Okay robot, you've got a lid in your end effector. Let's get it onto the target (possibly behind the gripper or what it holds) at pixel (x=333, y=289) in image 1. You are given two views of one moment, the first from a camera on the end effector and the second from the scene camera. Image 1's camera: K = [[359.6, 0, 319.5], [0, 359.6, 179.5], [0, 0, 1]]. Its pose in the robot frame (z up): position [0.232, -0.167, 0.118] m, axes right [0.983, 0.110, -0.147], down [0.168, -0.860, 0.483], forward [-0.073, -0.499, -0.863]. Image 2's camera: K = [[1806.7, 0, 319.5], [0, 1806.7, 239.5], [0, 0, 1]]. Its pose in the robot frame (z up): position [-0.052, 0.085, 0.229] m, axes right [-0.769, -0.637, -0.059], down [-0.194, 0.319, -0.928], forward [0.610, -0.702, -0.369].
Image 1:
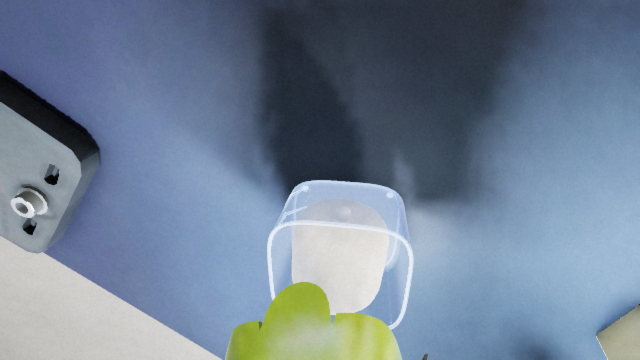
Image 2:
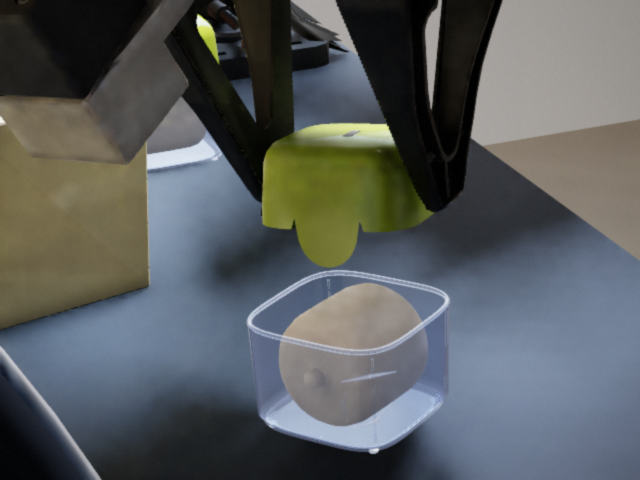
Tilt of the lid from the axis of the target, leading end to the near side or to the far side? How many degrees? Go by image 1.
8° to the near side
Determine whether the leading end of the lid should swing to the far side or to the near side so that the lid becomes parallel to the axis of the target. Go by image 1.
far side
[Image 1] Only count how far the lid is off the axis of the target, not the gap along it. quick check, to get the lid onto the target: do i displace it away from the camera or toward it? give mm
toward the camera, 2 mm
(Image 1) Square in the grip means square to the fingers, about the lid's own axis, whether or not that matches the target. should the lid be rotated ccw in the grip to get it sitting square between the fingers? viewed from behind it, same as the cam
no
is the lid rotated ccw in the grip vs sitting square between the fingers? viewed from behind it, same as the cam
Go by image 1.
yes
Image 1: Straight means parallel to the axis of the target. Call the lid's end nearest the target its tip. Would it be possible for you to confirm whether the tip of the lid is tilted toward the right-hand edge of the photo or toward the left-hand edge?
It is tilted toward the left-hand edge.
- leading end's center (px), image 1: [325, 330]
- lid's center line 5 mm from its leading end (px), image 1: [324, 346]
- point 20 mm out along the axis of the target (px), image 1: [324, 344]
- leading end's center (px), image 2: [355, 247]
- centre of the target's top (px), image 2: [350, 297]
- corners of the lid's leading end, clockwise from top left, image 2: [312, 266], [364, 229], [394, 230], [344, 268]
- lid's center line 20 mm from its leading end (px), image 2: [352, 173]
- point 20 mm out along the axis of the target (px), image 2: [346, 228]
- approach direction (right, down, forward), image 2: [0.06, 0.93, 0.37]
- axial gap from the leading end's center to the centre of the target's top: 14 mm
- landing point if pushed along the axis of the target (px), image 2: [357, 294]
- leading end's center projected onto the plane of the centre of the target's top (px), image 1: [330, 294]
